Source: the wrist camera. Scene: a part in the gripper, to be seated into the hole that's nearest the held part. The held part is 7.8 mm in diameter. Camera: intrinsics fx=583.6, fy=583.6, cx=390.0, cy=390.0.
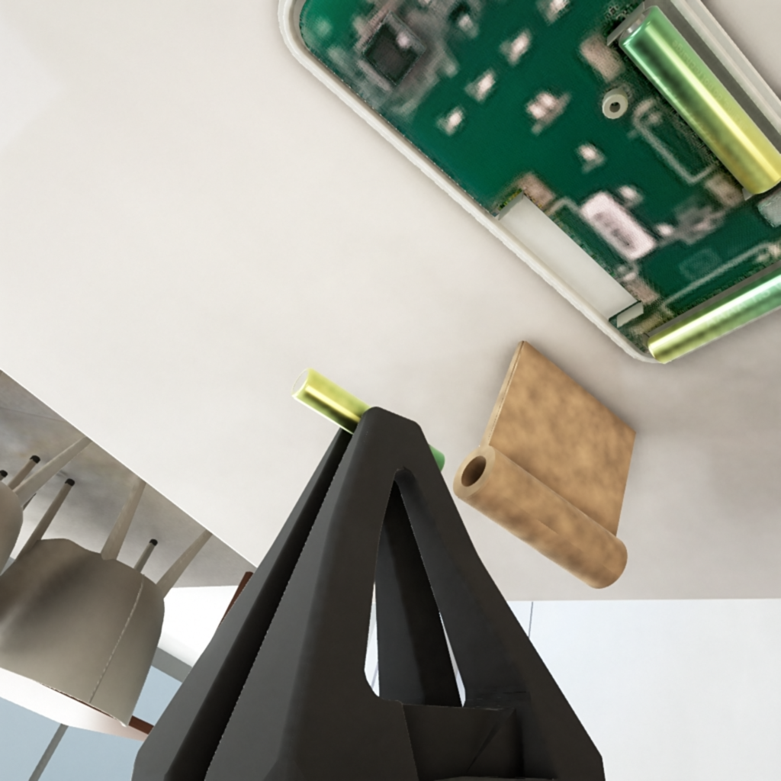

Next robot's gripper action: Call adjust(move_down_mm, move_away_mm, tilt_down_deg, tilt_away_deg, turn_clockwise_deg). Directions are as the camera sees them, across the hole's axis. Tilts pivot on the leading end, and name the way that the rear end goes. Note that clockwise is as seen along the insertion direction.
adjust(-4.6, 0.4, -2, 6, 0)
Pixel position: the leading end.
[437, 468]
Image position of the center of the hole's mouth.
[473, 471]
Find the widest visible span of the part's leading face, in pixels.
31
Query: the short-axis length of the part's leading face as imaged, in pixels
17
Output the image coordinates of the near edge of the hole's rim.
[481, 476]
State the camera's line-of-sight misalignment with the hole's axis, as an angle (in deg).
61
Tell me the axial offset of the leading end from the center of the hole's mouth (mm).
8.9
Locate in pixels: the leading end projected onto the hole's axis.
[447, 452]
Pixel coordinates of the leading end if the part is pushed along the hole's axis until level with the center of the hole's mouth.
[463, 486]
